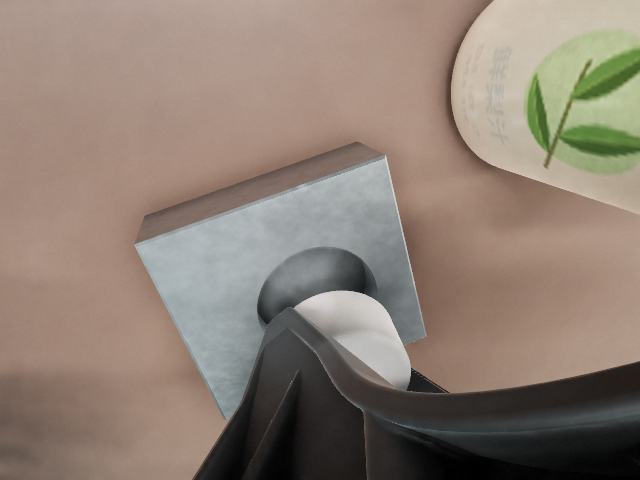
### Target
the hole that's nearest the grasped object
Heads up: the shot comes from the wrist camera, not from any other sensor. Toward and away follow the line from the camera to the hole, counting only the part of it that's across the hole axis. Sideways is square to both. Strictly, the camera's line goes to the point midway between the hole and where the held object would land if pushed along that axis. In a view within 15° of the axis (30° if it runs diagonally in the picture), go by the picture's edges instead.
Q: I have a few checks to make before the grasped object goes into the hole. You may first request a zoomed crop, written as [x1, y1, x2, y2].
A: [200, 220, 460, 480]
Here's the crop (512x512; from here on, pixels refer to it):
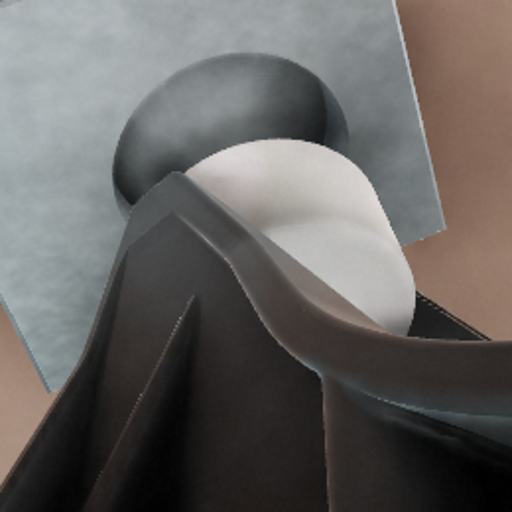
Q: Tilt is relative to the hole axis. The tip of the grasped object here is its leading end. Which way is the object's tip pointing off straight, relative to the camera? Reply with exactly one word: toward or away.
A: toward
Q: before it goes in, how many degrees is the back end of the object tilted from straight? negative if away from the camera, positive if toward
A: -4.4°
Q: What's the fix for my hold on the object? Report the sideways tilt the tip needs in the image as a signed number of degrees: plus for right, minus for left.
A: -6.9°
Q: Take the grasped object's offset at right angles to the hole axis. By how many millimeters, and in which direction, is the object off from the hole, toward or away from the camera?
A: 9.4 mm away from the camera
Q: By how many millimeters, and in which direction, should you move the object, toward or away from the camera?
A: 9.4 mm toward the camera
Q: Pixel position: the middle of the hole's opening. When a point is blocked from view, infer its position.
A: (234, 165)
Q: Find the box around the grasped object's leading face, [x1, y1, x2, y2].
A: [145, 138, 379, 325]
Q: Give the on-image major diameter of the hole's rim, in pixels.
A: 244
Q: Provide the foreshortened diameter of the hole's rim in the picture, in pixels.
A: 207
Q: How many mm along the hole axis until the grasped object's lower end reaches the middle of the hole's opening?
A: 8.6 mm
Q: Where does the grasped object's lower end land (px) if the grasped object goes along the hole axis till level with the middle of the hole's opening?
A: (250, 209)
